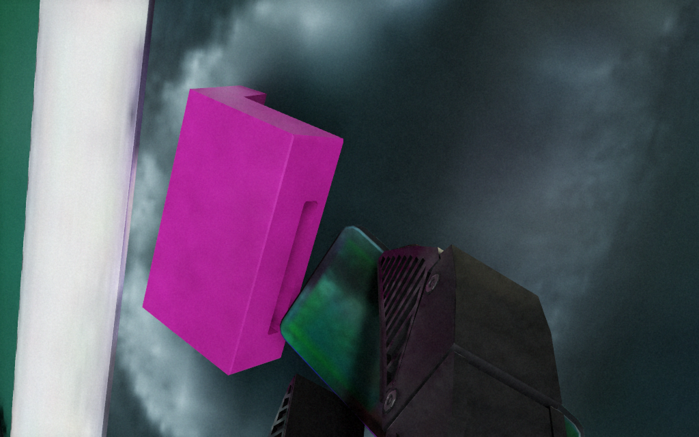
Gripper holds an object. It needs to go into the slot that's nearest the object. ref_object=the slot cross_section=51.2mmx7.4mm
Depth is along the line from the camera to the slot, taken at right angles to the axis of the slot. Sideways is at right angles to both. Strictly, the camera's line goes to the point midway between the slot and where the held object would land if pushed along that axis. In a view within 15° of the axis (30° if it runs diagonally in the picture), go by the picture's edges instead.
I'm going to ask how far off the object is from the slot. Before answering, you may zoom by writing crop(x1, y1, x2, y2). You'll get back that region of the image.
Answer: crop(150, 110, 440, 400)
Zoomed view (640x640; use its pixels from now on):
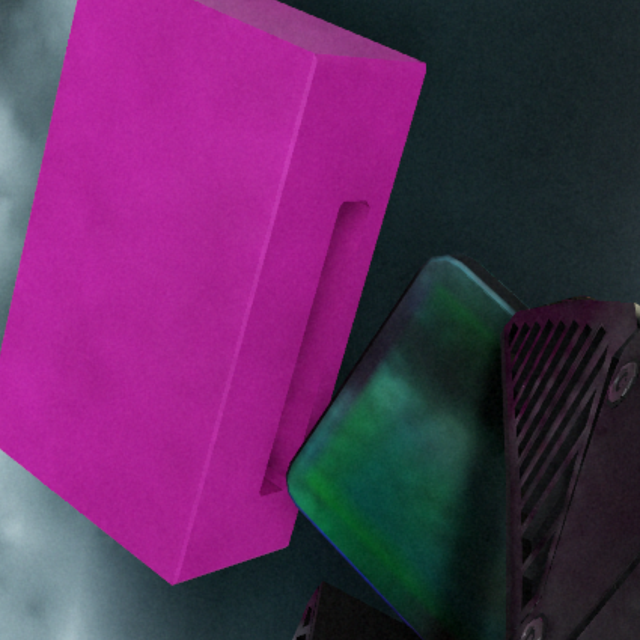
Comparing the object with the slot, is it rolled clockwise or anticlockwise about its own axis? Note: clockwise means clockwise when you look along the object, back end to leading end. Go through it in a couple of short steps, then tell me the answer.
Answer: Across its leading end, its midline runs from (290, 473) to (440, 248)
Matched to the slot, that would run from (294, 471) to (436, 249)
So it's rolled about 3° clockwise
Final answer: clockwise
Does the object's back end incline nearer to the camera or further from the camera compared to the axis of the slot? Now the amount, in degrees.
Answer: 12 degrees further
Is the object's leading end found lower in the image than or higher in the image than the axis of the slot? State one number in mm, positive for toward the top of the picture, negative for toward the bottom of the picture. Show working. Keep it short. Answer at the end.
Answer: Leading end at (362, 365), slot at (314, 351)
Gap along the axis ≈ 9.1 mm
Pushed straight in, it lands at (320, 340)
Its miss has a component of 12.8 px toward the top of the picture
Scale that way ≈ 6.34 px/mm
Offset = 12.8 / 6.34 = 2.0 mm
Final answer: 2.0
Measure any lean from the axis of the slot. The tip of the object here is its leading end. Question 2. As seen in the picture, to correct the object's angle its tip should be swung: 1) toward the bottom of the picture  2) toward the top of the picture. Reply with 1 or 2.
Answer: 1
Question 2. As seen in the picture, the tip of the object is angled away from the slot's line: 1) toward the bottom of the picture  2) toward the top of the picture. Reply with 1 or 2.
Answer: 2
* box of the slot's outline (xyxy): [258, 200, 372, 497]
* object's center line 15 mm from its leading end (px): (428, 430)
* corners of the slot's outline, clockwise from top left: (341, 201), (372, 200), (289, 488), (258, 497)
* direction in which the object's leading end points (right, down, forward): [-0.69, -0.62, 0.37]
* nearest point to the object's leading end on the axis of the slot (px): (355, 376)
